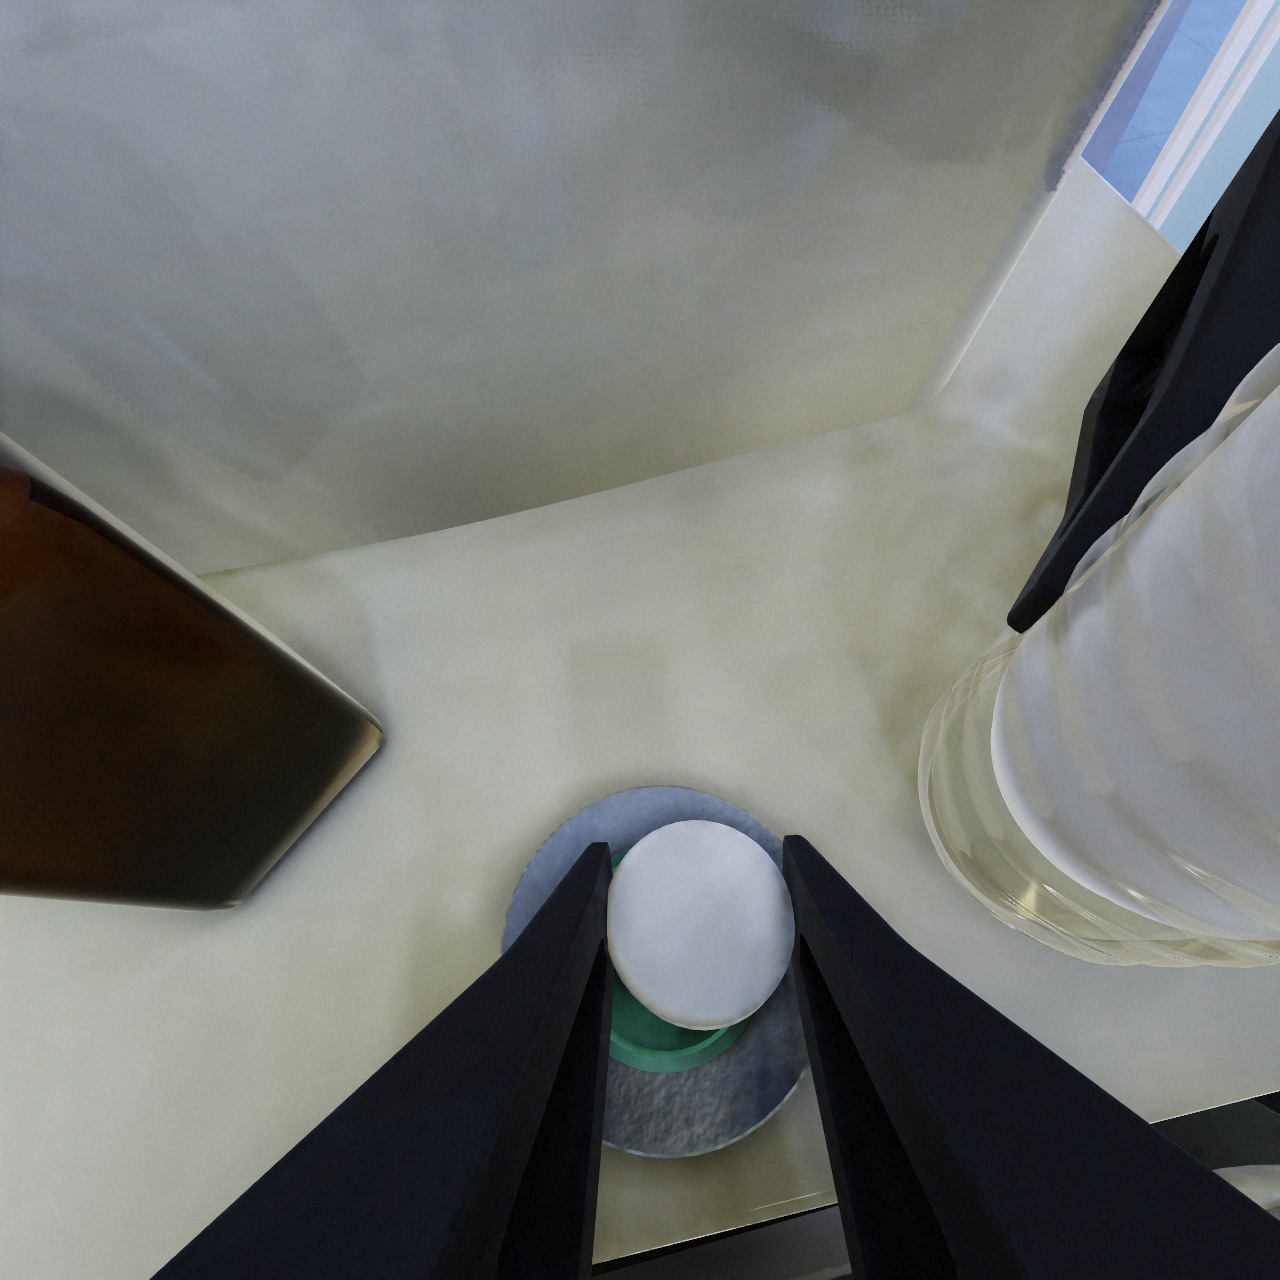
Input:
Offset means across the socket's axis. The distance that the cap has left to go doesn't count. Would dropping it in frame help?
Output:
Yes
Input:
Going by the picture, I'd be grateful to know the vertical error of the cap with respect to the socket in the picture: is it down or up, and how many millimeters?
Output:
Up, 3.3 mm
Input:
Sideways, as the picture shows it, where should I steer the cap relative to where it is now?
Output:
Further left
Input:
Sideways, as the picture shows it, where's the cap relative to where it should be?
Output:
Too far right
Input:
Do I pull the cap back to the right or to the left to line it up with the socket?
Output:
left
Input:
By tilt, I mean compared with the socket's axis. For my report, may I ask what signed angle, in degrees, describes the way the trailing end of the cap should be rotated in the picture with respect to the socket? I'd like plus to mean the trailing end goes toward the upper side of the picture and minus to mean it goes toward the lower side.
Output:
-6°
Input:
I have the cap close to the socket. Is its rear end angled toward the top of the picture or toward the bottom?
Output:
Top
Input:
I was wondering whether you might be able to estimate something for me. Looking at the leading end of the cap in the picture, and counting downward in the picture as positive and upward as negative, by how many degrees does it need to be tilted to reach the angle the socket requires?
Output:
-6°
